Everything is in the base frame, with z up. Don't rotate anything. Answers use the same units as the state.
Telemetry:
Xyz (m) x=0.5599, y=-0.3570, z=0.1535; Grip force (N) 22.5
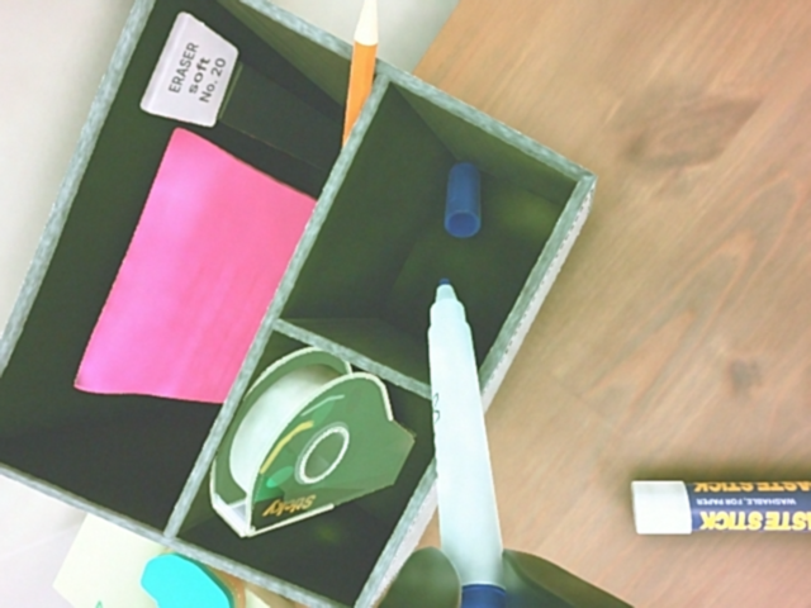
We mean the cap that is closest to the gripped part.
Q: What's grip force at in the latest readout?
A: 22.5 N
